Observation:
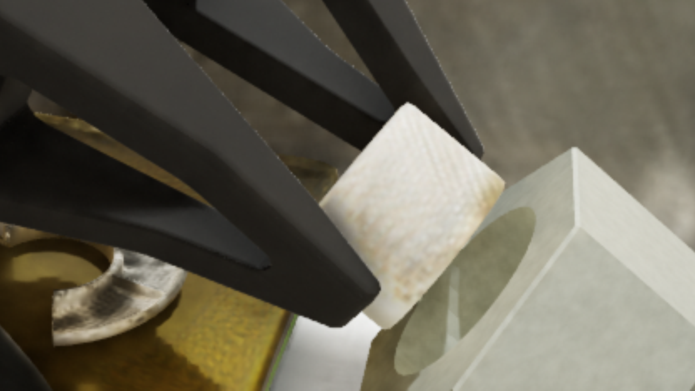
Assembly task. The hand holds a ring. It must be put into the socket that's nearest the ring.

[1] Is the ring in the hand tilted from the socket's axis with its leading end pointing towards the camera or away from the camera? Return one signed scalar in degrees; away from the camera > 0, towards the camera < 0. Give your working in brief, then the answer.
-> If it were straight, the ring would be seen about 75° from end-on
It's seen about 86° from end-on
Its rear end leans 86 - 75 = 11° away from the camera, so its leading end points towards the camera
So: -11

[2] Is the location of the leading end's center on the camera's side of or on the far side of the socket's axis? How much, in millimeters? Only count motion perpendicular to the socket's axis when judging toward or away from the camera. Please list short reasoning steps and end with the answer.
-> Leading end at (446, 256), socket at (464, 288)
Gap along the axis ≈ 5.0 mm
Pushed straight in, it lands at (470, 276)
Its miss has a component of 3.3 px away from the camera
Scale that way ≈ 1.83 px/mm
Offset = 3.3 / 1.83 = 1.8 mm
So: 1.8 mm to the far side
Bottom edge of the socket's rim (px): (396, 371)
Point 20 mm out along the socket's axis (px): (367, 207)
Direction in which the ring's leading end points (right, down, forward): [0.77, 0.64, 0.03]
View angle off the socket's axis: 73°
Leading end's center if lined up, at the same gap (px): (440, 268)
